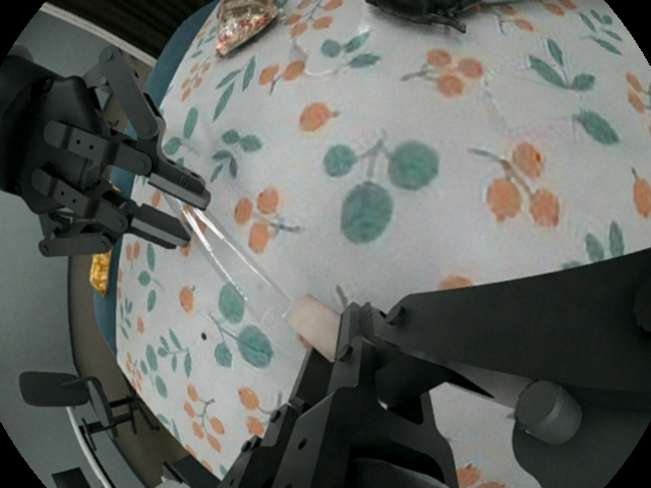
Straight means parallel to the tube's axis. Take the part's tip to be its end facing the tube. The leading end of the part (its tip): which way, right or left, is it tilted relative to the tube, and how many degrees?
Left, 5°
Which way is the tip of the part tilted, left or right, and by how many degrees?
Left, 5 degrees
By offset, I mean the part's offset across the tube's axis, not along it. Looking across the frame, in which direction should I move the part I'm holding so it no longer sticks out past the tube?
To the left.
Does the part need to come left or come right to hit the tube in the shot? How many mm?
Left, 8.4 mm
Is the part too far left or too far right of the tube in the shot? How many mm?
Right, 8.4 mm
